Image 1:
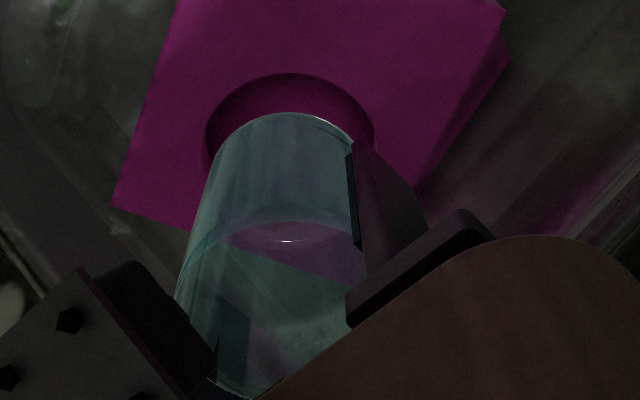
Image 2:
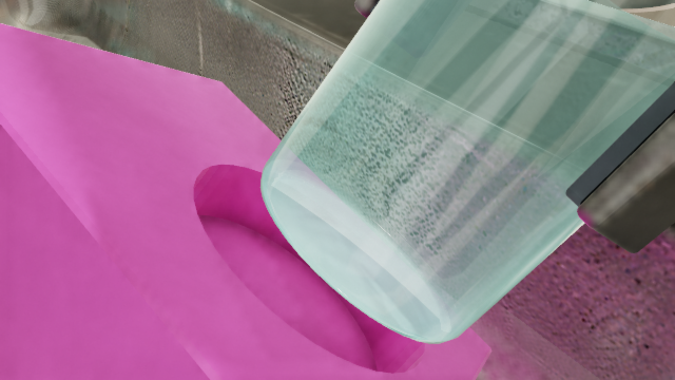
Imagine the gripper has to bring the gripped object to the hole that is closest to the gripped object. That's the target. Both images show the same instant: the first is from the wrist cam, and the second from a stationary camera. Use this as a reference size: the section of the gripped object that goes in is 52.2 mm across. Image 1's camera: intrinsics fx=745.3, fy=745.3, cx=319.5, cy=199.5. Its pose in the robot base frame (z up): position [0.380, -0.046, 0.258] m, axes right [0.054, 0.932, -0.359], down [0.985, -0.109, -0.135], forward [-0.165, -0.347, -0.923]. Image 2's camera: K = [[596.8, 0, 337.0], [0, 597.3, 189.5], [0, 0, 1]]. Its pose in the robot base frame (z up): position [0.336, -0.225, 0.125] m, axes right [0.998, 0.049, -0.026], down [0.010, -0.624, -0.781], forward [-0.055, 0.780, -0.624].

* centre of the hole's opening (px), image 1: (290, 157)
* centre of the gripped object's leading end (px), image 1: (289, 181)
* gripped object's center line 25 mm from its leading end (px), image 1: (289, 221)
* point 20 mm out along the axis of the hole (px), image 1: (289, 186)
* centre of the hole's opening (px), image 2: (316, 257)
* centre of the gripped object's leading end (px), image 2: (357, 251)
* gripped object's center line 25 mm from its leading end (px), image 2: (438, 159)
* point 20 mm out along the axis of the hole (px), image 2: (377, 185)
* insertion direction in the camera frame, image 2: [-0.62, 0.74, 0.27]
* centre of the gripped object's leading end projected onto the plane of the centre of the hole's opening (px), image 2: (337, 274)
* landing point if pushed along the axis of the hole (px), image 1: (289, 172)
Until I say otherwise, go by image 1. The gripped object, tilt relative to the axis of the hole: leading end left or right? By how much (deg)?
1° left
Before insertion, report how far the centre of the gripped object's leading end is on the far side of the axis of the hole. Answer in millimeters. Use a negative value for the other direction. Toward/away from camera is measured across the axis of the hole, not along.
5.5
